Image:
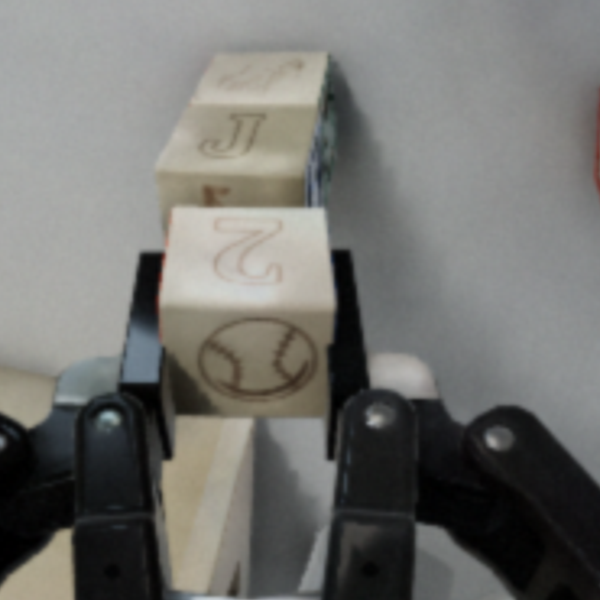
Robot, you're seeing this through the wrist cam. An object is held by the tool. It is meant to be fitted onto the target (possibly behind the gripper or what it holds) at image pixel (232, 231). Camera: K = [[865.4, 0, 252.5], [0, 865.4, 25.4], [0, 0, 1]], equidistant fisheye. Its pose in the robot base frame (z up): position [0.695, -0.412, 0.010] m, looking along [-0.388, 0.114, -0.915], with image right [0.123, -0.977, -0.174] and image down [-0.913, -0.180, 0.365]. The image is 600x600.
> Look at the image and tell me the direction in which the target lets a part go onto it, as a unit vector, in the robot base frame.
[0.00, 0.00, -1.00]
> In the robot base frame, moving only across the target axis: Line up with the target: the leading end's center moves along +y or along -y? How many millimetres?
4.6 mm +y
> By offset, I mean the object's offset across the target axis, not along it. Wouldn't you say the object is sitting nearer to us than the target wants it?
No
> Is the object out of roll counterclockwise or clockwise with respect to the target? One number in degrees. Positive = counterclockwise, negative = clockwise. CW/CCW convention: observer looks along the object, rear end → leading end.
-5
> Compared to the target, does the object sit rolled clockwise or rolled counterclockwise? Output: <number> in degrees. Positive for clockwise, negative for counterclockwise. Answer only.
5
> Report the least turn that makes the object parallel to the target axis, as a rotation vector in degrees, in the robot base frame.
[-10, -1, 0]
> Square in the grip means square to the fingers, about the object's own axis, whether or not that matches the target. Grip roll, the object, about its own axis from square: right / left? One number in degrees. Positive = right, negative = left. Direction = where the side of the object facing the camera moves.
2
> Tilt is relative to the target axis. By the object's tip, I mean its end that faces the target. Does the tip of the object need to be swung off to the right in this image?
Yes.
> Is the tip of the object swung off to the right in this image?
No.
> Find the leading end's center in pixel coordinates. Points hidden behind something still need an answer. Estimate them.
(248, 264)
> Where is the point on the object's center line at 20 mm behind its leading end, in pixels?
(247, 328)
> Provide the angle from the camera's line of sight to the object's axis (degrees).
38
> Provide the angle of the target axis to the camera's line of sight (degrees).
37
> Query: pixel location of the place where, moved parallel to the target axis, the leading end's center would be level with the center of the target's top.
(252, 251)
